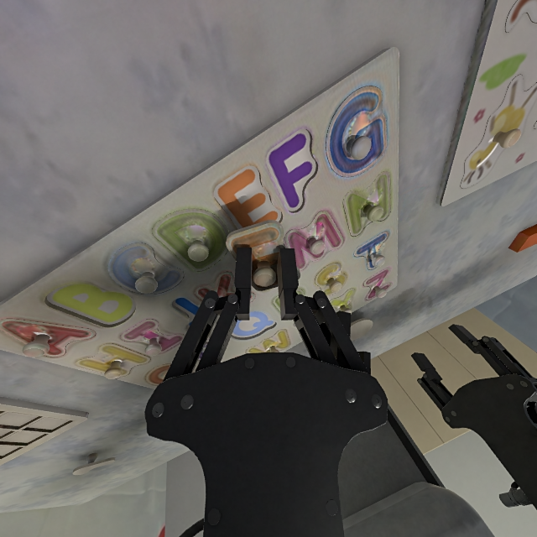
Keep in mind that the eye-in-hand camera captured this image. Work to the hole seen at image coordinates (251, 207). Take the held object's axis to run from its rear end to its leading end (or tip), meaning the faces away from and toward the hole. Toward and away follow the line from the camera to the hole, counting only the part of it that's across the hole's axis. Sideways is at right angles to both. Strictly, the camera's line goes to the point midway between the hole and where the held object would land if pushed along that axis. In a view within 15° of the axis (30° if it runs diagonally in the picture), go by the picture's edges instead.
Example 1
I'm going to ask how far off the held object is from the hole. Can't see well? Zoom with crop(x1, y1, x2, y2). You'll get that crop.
crop(120, 130, 340, 350)
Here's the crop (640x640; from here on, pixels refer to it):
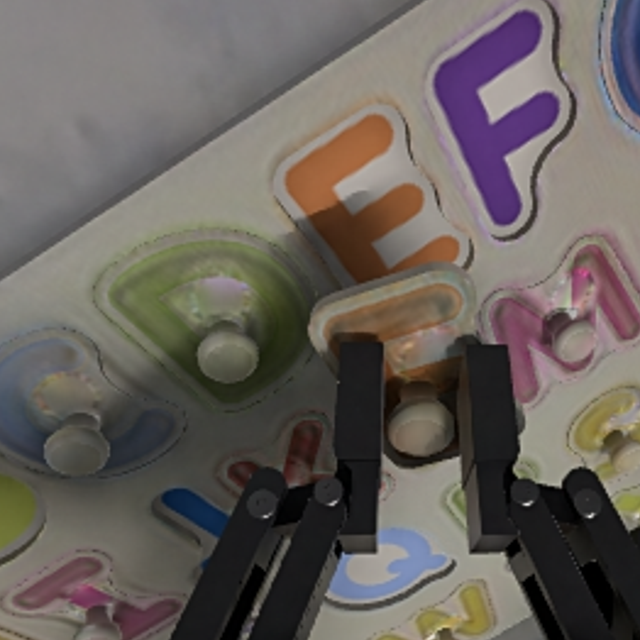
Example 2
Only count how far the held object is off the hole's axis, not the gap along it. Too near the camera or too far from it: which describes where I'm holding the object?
Too far from it.
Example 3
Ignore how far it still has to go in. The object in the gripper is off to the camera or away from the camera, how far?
Away from the camera, 13 mm.
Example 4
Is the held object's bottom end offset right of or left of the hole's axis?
left
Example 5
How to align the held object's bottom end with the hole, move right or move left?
right
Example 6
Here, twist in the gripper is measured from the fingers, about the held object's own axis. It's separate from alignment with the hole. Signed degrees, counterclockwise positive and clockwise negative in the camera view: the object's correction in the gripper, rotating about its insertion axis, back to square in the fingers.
-23°
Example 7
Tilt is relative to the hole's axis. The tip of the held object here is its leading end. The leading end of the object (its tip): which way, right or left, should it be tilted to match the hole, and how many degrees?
Left, 15°
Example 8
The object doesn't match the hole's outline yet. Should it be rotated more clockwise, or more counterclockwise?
It should be rotated more counterclockwise.
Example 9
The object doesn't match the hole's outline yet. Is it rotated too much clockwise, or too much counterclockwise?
It's rotated too much clockwise.
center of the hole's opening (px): [382, 224]
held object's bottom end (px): [425, 372]
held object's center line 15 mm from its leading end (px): [428, 427]
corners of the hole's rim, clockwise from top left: [257, 178], [387, 84], [483, 261], [378, 332]
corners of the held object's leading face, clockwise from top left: [296, 306], [462, 247], [530, 426], [397, 464]
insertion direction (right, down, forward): [-0.32, -0.61, 0.73]
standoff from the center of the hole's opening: 36 mm
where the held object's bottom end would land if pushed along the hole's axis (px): [378, 286]
